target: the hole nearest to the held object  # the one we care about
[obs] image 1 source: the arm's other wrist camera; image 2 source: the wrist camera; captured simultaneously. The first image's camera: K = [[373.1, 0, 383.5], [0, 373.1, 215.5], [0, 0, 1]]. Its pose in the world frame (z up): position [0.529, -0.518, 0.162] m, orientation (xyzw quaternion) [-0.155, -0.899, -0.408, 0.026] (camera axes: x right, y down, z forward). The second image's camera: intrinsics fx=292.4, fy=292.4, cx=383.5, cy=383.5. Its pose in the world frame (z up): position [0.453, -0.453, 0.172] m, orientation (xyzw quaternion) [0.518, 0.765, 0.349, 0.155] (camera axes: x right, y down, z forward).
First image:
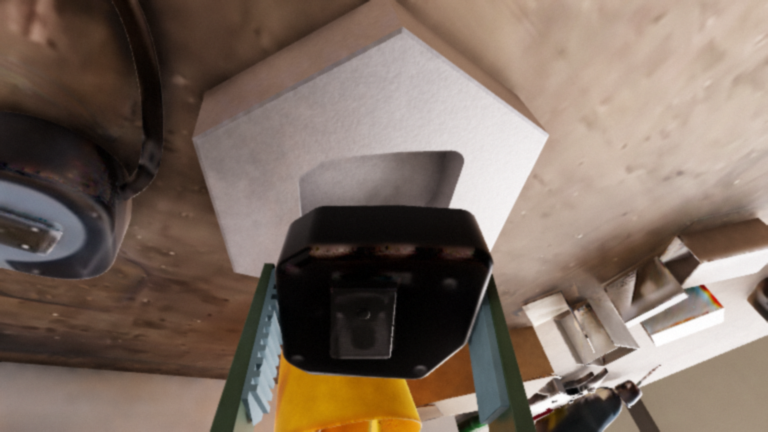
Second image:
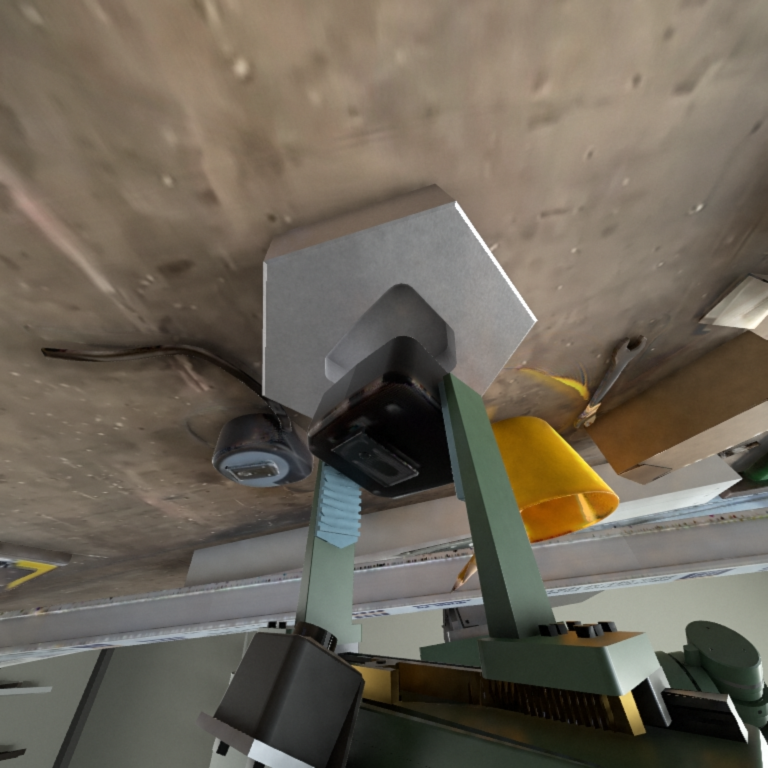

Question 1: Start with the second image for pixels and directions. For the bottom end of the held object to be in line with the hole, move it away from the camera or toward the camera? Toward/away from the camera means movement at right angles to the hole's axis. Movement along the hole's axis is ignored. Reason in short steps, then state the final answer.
The second image: leading end at (397, 409), hole at (394, 359)
The first image: leading end at (377, 270), hole at (377, 210)
Let g be the gap along the axis, d the offset away from the second image's camera, and s the offset to the right in the second image
s ≈ -4.4 mm
In the second image it looks 25.7 mm out along the axis: 0.65 g + 0.76 d + 0.01 s = 25.7
In the first image it looks -5.9 mm across the axis (right is positive): -0.74 d + 0.67 s = -5.9
Solving: g = 34.9 mm, d = 4.0 mm
Answer: toward
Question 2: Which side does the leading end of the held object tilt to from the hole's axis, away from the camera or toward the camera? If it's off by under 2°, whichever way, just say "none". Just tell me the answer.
away
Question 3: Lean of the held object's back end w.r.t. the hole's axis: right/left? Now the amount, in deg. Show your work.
Leading end at (397, 409)
30 mm back along its center line: (388, 457)
If it were straight, that would be at (407, 459)
The difference has a component of 17.8 px left
At about 2.2 px/mm, that's 17.8 / 2.2 = 8.1 mm
Its back end leans asin(8.1 / 30) = 16° that way, so its leading end points right
Answer: left, 16°
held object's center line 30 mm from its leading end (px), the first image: (377, 326)
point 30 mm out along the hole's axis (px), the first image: (388, 259)
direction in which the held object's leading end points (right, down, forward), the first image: [-0.01, -0.55, 0.83]
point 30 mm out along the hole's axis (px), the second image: (402, 396)
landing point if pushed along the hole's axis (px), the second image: (388, 366)
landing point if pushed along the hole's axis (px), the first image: (365, 212)
